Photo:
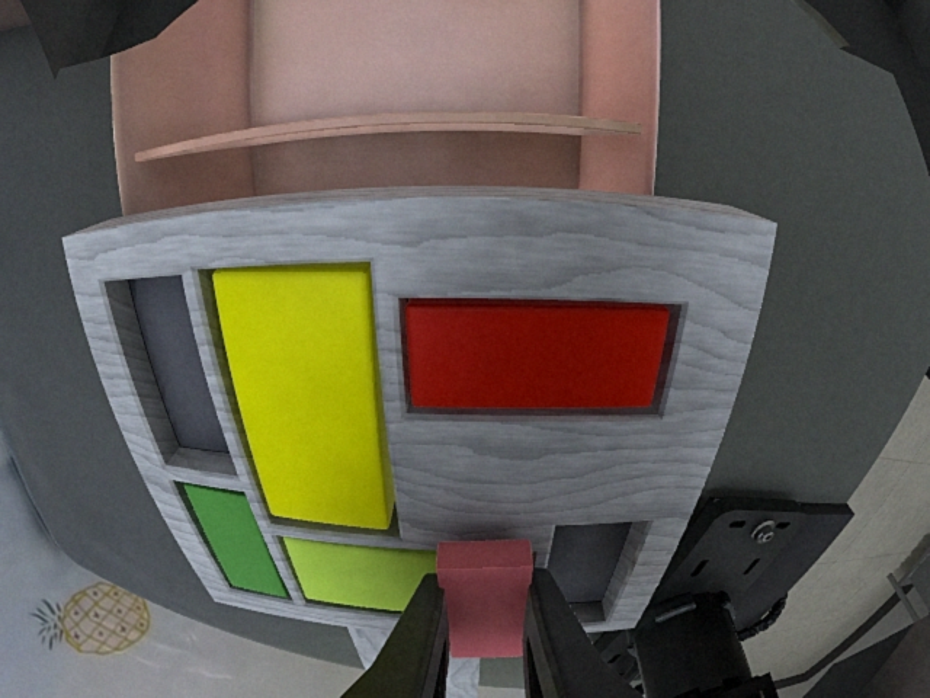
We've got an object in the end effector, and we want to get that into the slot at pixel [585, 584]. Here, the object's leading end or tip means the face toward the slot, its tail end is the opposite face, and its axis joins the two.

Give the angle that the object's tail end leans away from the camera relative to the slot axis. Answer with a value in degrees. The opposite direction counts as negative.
0
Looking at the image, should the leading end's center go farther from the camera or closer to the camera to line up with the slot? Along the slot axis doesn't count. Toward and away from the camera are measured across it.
Farther
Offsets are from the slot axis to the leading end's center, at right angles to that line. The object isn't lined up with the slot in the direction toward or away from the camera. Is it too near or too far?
Too near
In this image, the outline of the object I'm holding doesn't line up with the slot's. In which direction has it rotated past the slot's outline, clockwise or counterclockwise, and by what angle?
Counterclockwise, 3°.
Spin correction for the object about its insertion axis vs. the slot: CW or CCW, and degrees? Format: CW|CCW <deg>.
CW 3
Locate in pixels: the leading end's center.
(485, 594)
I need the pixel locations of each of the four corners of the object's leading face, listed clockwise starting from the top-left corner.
(437, 539), (530, 537), (522, 633), (451, 635)
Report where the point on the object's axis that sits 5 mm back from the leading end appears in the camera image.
(486, 612)
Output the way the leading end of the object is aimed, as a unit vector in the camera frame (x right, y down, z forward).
[0.02, -0.44, 0.90]
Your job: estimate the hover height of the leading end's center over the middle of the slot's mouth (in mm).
3 mm
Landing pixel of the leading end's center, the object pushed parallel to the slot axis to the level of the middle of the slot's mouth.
(485, 584)
